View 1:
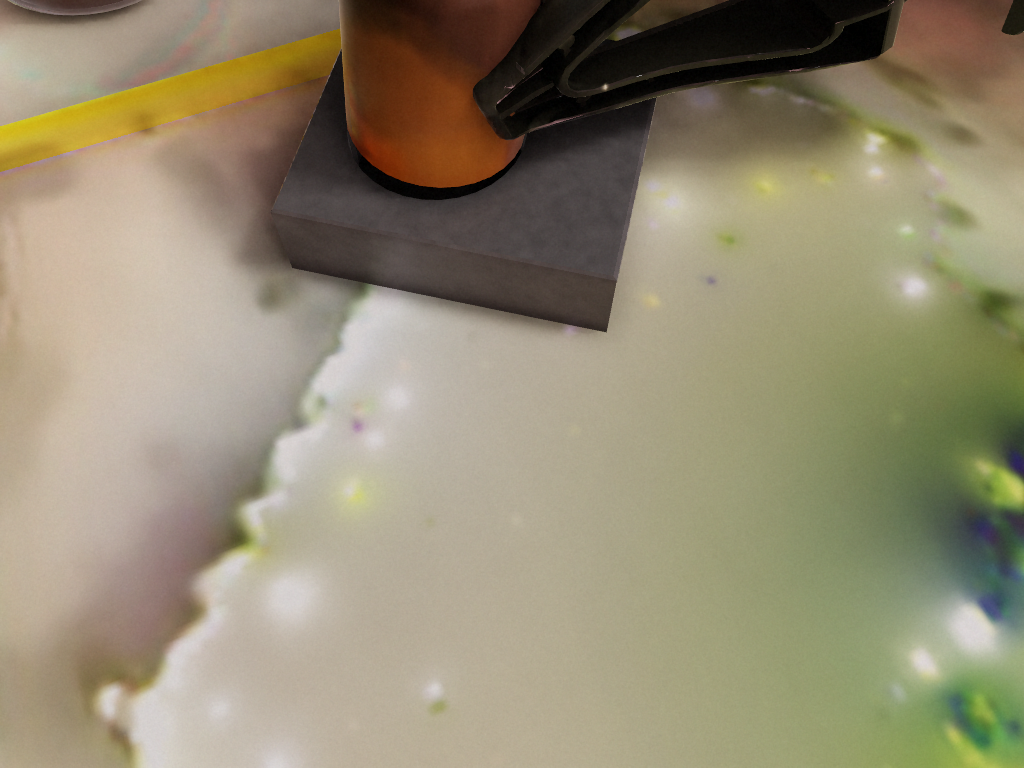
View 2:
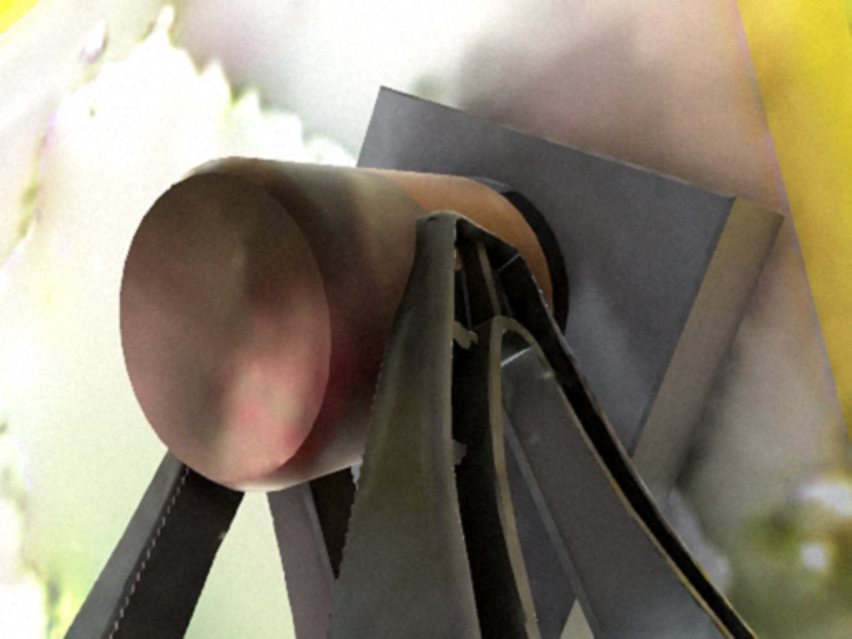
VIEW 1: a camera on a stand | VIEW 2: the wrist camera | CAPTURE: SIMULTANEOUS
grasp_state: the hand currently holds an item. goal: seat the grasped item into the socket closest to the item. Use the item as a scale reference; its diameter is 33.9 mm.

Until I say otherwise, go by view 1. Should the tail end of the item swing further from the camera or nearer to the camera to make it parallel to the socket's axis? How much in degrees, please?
2° nearer
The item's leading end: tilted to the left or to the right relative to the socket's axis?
Left
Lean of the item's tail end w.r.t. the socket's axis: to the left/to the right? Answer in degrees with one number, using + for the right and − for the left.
+6
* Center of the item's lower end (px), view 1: [436, 118]
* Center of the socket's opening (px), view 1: [437, 127]
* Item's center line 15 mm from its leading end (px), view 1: [440, 55]
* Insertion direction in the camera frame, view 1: [0.00, 0.44, 0.90]
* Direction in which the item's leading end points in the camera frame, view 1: [-0.11, 0.48, 0.87]
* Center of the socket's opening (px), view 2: [456, 302]
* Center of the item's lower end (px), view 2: [440, 302]
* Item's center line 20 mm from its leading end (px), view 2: [343, 313]
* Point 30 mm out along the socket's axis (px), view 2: [298, 289]
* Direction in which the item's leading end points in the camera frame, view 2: [0.58, -0.08, 0.81]
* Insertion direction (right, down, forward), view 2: [0.61, 0.03, 0.79]
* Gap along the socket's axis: 3.0 mm
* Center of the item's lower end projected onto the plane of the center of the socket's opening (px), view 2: [453, 303]
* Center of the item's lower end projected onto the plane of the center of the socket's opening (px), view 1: [438, 129]
